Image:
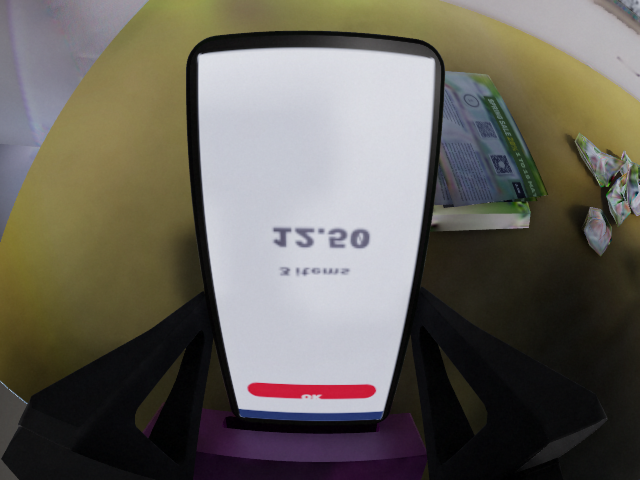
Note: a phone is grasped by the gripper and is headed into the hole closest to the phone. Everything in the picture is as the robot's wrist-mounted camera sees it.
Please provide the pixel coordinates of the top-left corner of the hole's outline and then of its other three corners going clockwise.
[225, 415], [377, 419], [381, 431], [220, 427]
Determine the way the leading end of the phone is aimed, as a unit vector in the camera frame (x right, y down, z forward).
[-0.02, 0.92, 0.38]
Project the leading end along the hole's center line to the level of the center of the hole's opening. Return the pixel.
[310, 422]
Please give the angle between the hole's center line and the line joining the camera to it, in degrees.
48 degrees
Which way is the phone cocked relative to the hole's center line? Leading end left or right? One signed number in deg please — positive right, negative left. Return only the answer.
+1
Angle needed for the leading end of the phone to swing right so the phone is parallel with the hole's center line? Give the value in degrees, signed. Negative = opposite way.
-1
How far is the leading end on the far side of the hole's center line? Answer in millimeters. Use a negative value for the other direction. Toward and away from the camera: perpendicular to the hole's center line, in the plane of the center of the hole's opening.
+4
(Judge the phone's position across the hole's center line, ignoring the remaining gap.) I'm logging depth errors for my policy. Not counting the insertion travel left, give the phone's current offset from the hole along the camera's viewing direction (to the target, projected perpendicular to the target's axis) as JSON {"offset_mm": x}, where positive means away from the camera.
{"offset_mm": 4}
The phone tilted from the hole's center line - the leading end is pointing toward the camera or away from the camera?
away
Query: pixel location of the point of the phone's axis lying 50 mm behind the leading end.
[310, 349]
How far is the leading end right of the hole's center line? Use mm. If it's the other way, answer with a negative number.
+5
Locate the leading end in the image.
[310, 420]
